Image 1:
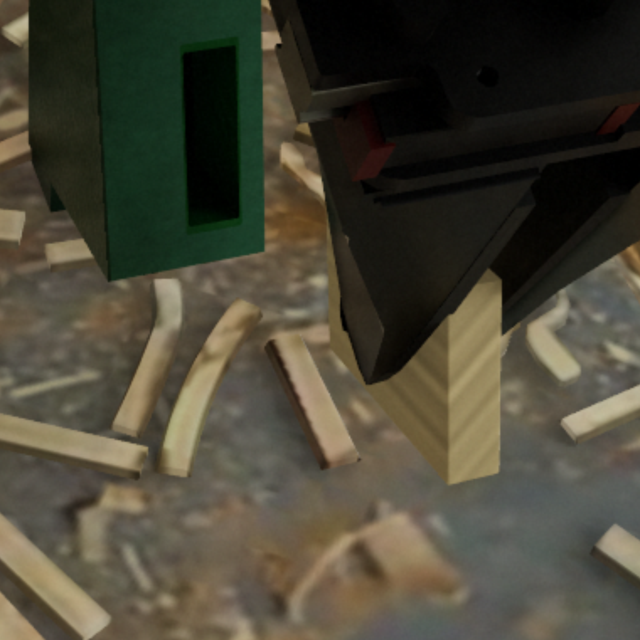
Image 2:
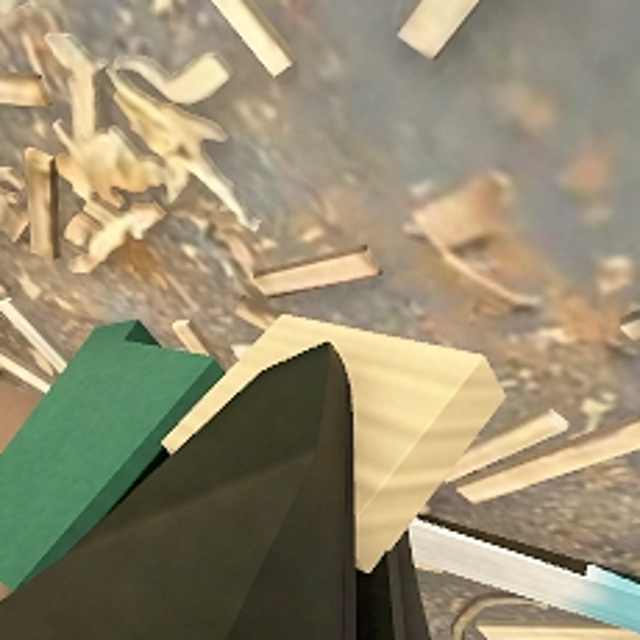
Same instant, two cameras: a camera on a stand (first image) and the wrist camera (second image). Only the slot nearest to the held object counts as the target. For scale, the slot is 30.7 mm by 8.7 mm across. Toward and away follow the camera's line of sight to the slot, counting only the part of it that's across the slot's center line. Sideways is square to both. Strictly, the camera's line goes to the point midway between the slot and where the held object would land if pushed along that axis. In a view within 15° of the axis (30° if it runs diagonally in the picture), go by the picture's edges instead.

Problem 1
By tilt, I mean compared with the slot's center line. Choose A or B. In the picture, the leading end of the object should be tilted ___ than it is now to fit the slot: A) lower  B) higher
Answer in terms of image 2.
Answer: A
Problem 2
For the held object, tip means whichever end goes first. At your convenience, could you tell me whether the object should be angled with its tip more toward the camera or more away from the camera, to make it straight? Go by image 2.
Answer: Toward
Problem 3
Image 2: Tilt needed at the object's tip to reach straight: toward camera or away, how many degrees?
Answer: Toward, 2°
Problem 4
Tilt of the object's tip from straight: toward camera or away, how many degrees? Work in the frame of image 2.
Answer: Away, 2°
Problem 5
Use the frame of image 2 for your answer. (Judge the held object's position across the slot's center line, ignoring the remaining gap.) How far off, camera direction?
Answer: 7.4 mm too close to the camera.
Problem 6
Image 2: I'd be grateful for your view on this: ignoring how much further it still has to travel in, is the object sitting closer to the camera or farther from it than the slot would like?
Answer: closer
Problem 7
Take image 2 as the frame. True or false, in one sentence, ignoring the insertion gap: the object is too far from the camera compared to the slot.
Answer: False, it is not too far from the camera.
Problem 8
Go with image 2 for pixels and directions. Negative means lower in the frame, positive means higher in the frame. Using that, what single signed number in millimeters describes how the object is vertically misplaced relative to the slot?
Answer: +17.6 mm
